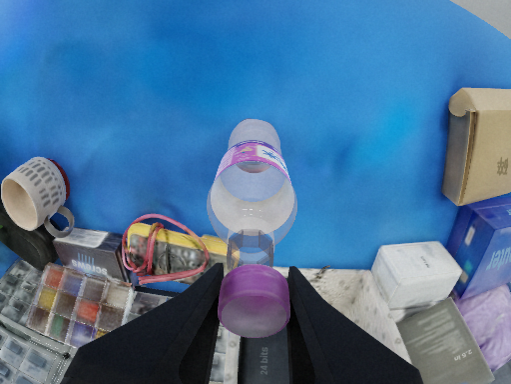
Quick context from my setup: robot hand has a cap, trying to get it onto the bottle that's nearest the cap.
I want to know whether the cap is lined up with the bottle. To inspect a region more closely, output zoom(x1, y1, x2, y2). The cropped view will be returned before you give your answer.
zoom(180, 220, 310, 350)
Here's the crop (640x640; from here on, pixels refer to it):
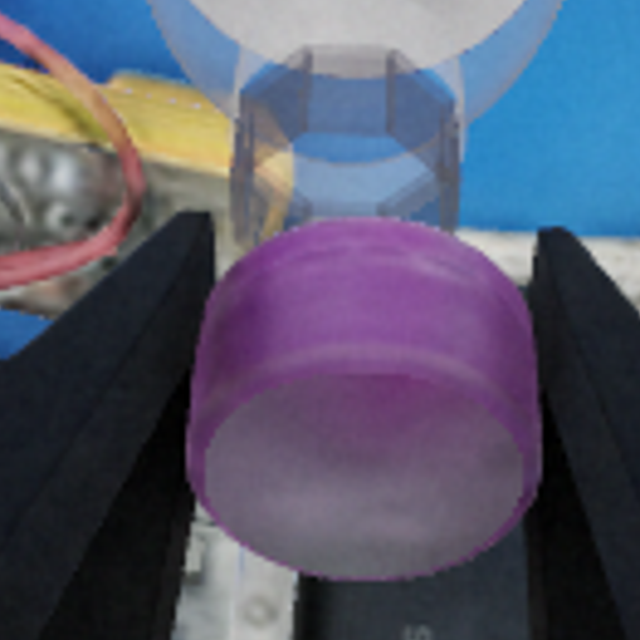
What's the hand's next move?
Tilt the cap's back end 6° further from the camera, pivoting on its leading end. Move the cap 2.4 mm to the left. Then guide it straight on.
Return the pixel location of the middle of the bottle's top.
(344, 212)
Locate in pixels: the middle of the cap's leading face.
(366, 344)
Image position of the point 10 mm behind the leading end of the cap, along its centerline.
(364, 423)
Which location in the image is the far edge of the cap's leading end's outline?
(363, 454)
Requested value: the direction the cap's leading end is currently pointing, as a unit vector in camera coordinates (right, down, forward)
[0.01, -0.36, 0.93]
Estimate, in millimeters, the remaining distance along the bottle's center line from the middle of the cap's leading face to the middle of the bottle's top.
17.5 mm
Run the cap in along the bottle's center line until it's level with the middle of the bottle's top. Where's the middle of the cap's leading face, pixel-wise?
(367, 215)
